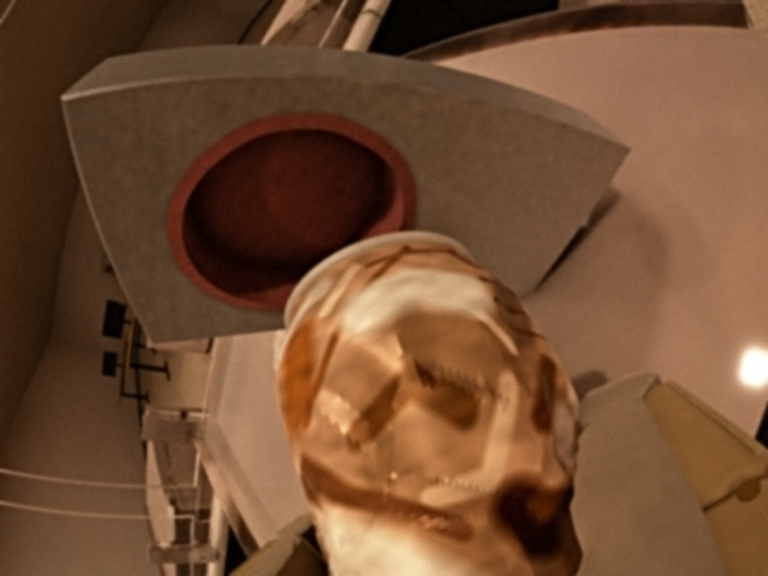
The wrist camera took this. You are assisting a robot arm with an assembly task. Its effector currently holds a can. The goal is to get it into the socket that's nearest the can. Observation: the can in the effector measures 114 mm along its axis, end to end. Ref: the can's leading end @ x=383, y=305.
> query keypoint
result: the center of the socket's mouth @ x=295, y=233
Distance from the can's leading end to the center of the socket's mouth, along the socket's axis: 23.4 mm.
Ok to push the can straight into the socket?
Not yet. Shift the can 17.5 mm to the left and 13.8 mm nearer to the camera. Then guide it straight in.
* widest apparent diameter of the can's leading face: 198 px
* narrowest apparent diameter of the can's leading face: 113 px
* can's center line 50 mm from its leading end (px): x=451, y=483
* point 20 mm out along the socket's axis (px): x=307, y=286
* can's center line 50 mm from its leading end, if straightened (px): x=454, y=482
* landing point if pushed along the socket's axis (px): x=361, y=247
